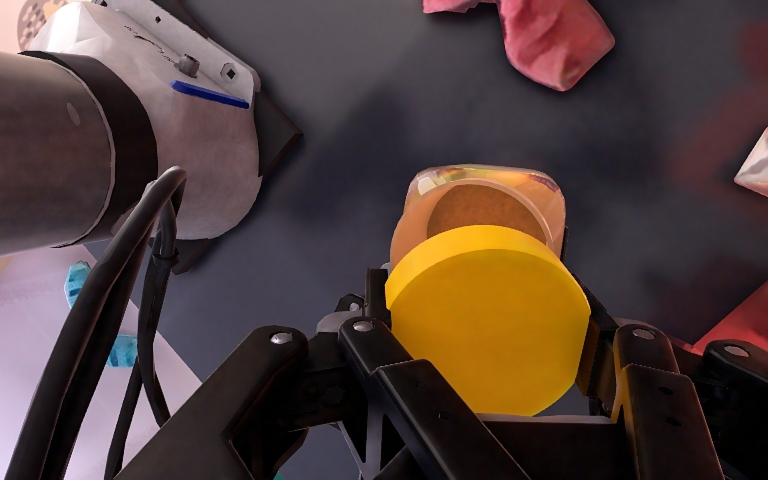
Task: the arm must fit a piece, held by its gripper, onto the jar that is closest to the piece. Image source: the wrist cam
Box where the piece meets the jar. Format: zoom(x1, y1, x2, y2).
zoom(290, 100, 670, 480)
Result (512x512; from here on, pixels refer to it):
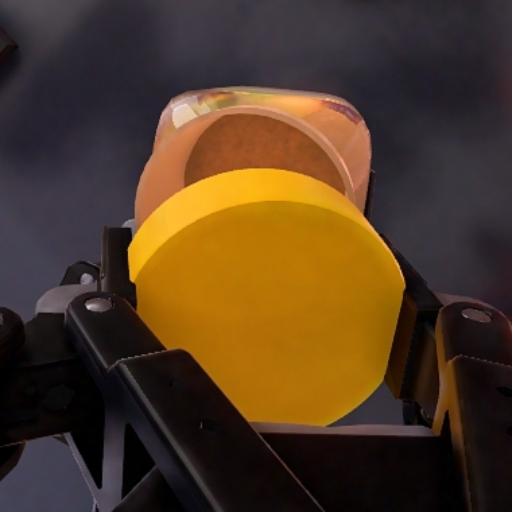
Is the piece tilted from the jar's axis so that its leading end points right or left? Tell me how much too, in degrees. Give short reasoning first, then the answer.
Leading end at (250, 291)
10 mm back along its center line: (258, 316)
If it were straight, that would be at (244, 305)
The difference has a component of 14.0 px right
At about 4.85 px/mm, that's 14.0 / 4.85 = 2.9 mm
Its tail end leans asin(2.9 / 10) = 17° that way, so its leading end points left
Final answer: 17° left
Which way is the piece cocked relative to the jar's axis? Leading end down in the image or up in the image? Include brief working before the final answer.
Leading end at (250, 291)
10 mm back along its center line: (258, 316)
If it were straight, that would be at (244, 305)
The difference has a component of 11.0 px down in the image
At about 4.59 px/mm, that's 11.0 / 4.59 = 2.4 mm
Its tail end leans asin(2.4 / 10) = 14° that way, so its leading end points up in the image
Final answer: up
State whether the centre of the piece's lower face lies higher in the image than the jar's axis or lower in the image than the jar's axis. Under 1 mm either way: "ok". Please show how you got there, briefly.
Leading end at (250, 291), jar at (240, 218)
Gap along the axis ≈ 15.4 mm
Pushed straight on, it lands at (257, 273)
Its miss has a component of 53.6 px down in the image
Scale that way ≈ 4.0 px/mm
Offset = 53.6 / 4.0 = 13.4 mm
Final answer: lower
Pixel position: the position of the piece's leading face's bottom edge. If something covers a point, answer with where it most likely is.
(241, 397)
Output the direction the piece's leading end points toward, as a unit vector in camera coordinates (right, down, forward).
[-0.01, -0.39, 0.92]
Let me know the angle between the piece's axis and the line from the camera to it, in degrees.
33
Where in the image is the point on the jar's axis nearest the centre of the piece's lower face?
(232, 231)
